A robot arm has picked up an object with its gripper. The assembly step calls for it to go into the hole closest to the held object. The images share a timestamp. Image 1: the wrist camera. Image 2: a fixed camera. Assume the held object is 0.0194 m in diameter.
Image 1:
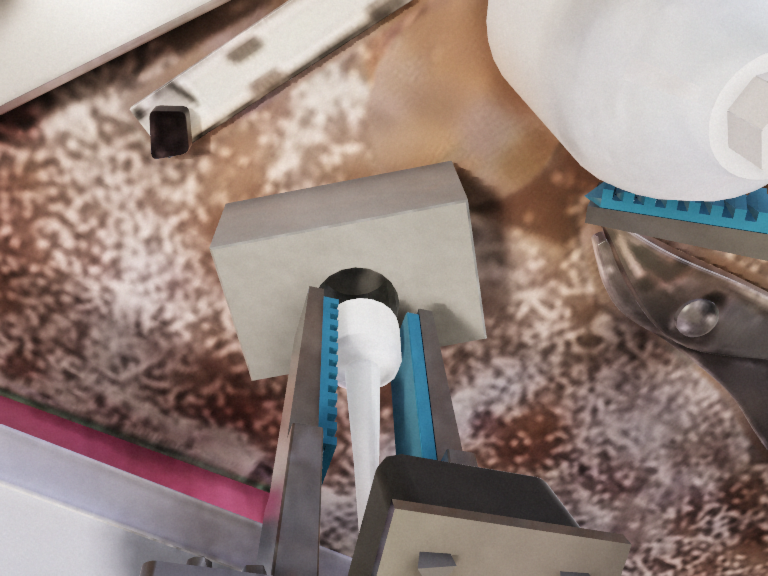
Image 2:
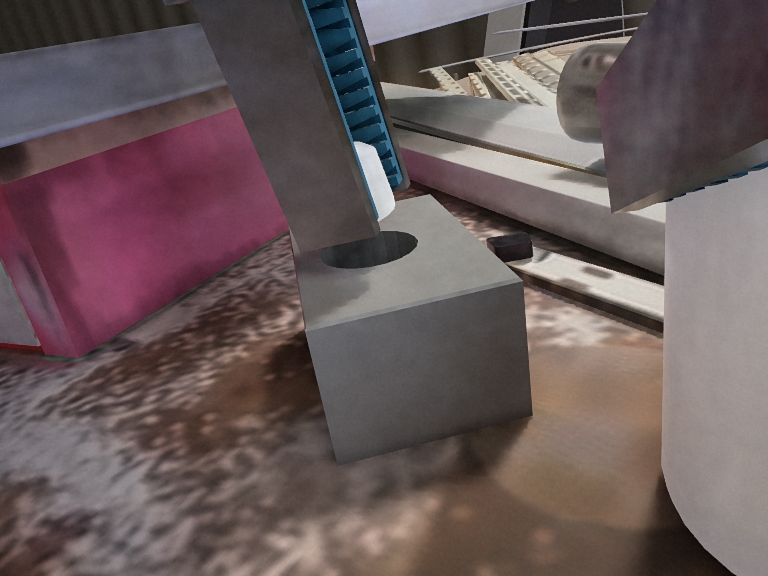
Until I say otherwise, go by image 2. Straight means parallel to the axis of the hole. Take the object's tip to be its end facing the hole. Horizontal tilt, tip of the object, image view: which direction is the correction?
Left

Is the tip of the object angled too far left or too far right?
Too far right

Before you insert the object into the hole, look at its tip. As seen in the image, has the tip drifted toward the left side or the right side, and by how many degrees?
The right side, 10 degrees

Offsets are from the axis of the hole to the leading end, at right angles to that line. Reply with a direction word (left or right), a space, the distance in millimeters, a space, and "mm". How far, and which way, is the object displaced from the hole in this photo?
left 2.0 mm

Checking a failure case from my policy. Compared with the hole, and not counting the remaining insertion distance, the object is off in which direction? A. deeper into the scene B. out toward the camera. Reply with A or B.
B

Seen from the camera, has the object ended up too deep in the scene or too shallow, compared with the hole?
Too shallow
